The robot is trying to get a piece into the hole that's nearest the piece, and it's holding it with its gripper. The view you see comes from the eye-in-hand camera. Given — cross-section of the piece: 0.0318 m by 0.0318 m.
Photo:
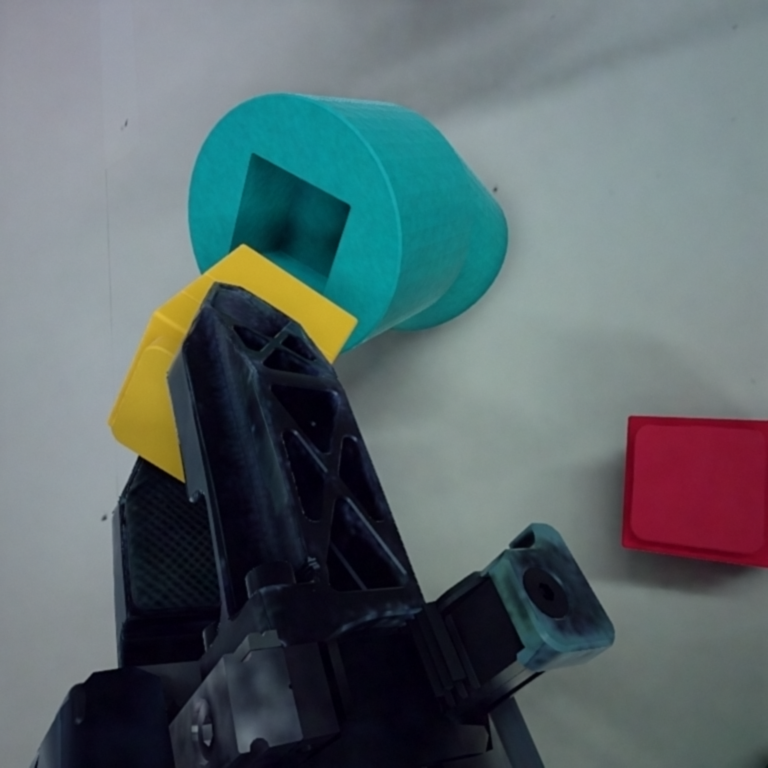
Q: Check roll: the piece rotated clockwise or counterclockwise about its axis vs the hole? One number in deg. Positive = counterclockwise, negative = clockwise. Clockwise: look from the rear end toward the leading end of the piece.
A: -12.8

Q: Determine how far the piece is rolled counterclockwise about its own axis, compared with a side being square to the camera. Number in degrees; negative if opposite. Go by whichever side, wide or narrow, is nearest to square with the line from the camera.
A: +8.8

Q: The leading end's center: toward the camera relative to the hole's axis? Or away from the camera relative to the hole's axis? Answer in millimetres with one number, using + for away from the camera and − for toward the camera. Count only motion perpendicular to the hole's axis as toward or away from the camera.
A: -6.3

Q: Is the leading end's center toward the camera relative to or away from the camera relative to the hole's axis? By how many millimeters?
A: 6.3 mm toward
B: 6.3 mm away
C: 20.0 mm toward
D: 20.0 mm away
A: A

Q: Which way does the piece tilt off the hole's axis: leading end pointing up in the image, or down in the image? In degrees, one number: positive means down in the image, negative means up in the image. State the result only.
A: -13.5

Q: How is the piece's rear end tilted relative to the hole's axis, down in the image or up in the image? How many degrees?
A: down, 13.5°

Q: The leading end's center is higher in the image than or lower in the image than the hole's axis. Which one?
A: lower

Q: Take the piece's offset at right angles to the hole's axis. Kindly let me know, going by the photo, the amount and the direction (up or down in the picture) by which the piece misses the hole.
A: Down, 22.0 mm

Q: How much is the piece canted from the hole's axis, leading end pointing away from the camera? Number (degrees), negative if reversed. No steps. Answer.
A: +11.3

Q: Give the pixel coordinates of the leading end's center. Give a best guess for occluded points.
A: (272, 331)

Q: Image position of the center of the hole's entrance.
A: (284, 236)

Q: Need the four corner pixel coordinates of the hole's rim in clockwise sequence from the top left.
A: (251, 151), (351, 205), (315, 317), (226, 263)

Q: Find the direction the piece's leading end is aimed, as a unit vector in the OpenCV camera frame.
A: [0.22, -0.50, 0.84]

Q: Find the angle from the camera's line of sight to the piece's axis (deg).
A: 34.6°

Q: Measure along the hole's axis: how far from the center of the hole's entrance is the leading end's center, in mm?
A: 24.3 mm

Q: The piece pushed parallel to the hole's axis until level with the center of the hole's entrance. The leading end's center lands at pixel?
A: (327, 308)

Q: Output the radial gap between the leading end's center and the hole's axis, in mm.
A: 22.9 mm
